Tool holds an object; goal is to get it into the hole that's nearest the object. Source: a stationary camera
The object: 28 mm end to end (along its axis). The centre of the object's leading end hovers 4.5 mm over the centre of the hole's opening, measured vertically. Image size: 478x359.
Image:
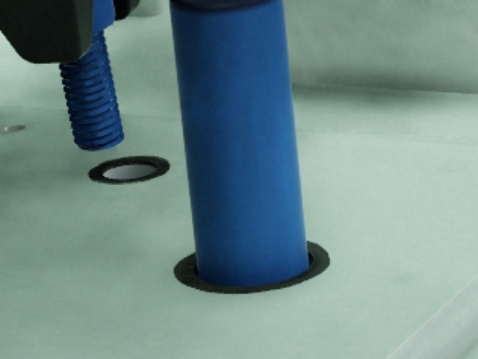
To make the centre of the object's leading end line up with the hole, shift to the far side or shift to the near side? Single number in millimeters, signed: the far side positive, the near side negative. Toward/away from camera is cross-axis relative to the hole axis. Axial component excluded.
-2
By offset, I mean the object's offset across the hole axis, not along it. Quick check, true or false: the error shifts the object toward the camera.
False
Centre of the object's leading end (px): (99,140)
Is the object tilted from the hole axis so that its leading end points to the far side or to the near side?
Far side
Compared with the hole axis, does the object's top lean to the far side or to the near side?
Near side
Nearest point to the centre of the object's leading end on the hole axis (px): (126,142)
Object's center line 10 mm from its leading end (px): (87,82)
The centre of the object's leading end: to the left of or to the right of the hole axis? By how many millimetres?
Left, 4 mm
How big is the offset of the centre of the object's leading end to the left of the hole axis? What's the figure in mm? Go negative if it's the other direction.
4
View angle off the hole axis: 70.8°
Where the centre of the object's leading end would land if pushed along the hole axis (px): (102,167)
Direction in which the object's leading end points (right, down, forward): [0.18, 0.89, 0.41]
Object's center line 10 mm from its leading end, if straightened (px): (92,79)
